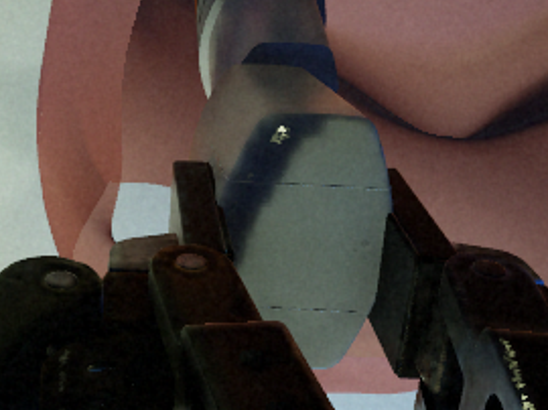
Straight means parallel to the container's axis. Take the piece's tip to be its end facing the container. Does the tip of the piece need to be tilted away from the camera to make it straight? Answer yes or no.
no
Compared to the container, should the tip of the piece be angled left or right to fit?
Right.
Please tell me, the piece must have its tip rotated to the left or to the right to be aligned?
To the right.
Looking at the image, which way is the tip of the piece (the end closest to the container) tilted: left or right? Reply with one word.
left
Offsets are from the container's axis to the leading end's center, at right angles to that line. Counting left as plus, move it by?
-6 mm
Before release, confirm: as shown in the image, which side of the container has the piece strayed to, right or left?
Left
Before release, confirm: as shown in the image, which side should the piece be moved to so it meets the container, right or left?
Right
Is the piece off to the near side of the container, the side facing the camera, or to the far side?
far
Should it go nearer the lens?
Yes
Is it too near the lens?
No
